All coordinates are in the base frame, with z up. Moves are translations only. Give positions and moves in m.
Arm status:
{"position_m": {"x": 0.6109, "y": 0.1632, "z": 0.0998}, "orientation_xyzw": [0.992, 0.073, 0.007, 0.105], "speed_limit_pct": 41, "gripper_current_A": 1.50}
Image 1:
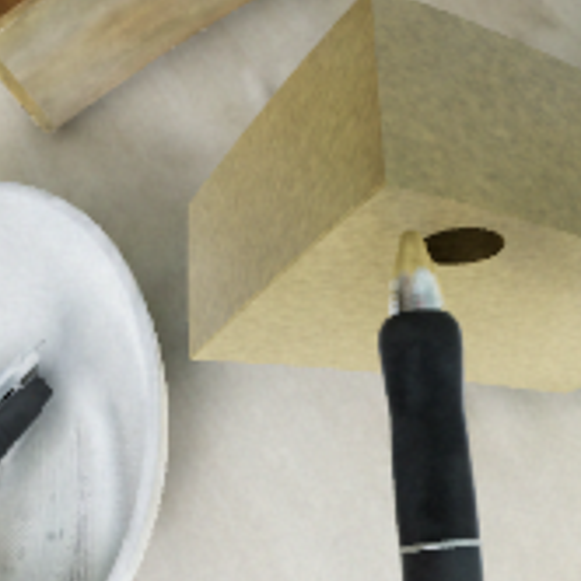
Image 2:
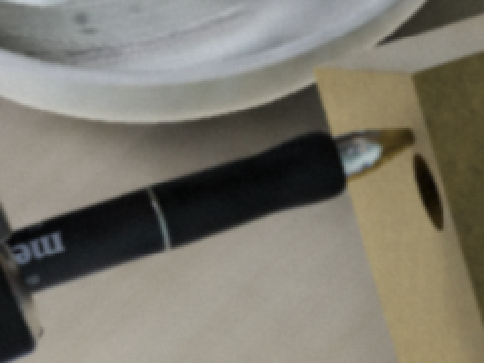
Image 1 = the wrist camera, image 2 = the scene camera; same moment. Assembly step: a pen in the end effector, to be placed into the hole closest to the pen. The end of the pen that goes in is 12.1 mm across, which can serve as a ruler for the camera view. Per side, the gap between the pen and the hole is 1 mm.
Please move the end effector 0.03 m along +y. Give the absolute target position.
{"x": 0.6109, "y": 0.1932, "z": 0.0998}
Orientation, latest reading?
[0.992, 0.073, 0.007, 0.105]
